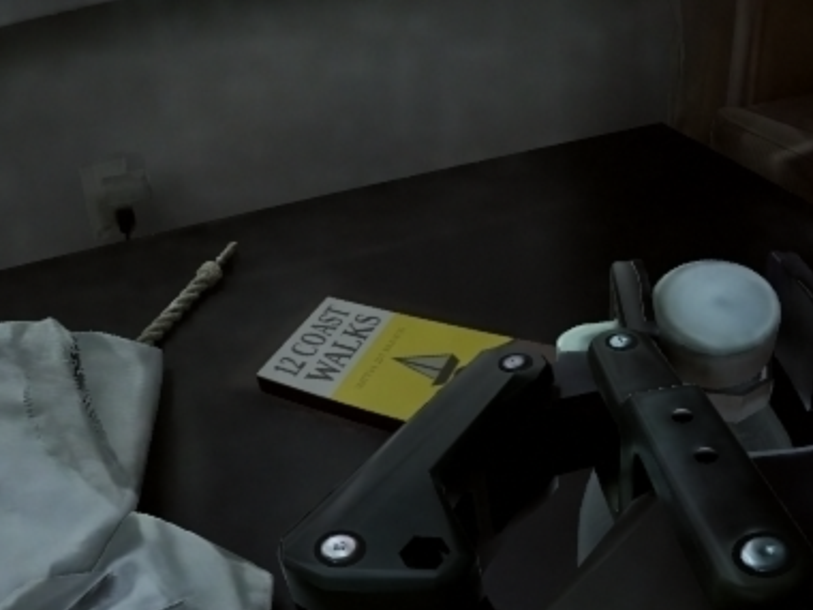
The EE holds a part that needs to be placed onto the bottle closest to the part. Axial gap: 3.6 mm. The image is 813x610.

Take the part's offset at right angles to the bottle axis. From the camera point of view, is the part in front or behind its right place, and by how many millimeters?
Behind, 3.2 mm

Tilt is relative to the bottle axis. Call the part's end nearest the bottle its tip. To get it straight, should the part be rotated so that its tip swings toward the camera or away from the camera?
Toward the camera
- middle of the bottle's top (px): [723, 360]
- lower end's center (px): [710, 337]
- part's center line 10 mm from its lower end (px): [715, 308]
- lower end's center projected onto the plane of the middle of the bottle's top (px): [708, 349]
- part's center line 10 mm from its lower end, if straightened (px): [716, 302]
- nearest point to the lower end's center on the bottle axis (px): [726, 349]
